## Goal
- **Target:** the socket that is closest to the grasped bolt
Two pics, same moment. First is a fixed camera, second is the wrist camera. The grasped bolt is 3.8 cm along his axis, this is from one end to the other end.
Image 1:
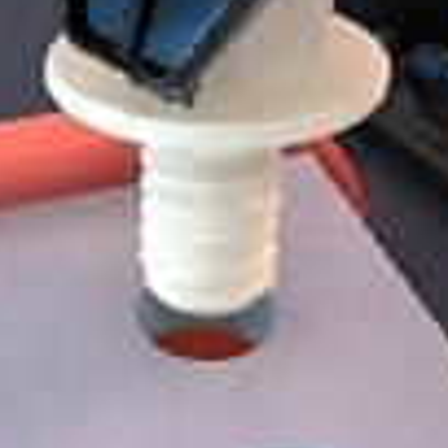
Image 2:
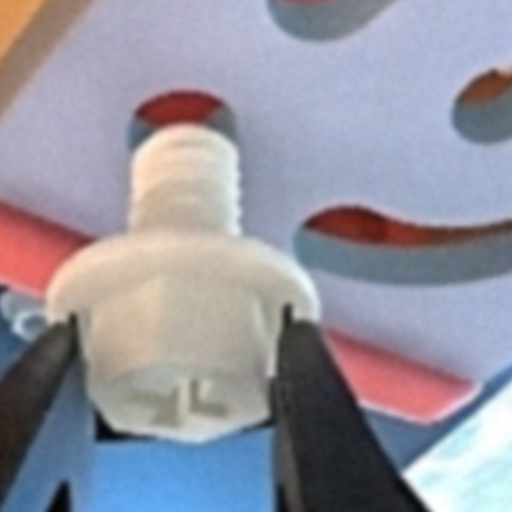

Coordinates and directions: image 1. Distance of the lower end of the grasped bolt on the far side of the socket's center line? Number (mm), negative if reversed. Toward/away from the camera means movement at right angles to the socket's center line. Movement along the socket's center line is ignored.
-1

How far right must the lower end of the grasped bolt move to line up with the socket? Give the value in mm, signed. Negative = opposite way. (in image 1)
0

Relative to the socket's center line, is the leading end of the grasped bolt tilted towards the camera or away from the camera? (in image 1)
Towards

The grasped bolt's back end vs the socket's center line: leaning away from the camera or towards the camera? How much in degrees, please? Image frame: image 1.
8 degrees away
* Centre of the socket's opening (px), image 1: (205, 312)
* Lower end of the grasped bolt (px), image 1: (206, 289)
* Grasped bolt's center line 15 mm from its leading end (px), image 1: (210, 167)
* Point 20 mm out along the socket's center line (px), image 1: (209, 165)
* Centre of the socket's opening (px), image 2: (181, 132)
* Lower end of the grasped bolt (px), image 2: (189, 149)
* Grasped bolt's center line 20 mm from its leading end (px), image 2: (186, 271)
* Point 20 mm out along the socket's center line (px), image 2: (197, 242)
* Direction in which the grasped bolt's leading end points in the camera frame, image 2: [0.01, -0.79, 0.61]
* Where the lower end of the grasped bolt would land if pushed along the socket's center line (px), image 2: (186, 129)
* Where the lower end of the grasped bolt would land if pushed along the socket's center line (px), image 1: (205, 316)

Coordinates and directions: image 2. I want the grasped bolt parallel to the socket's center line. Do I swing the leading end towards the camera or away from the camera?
Away

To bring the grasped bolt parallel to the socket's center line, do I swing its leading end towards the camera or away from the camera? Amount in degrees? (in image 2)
3 degrees away
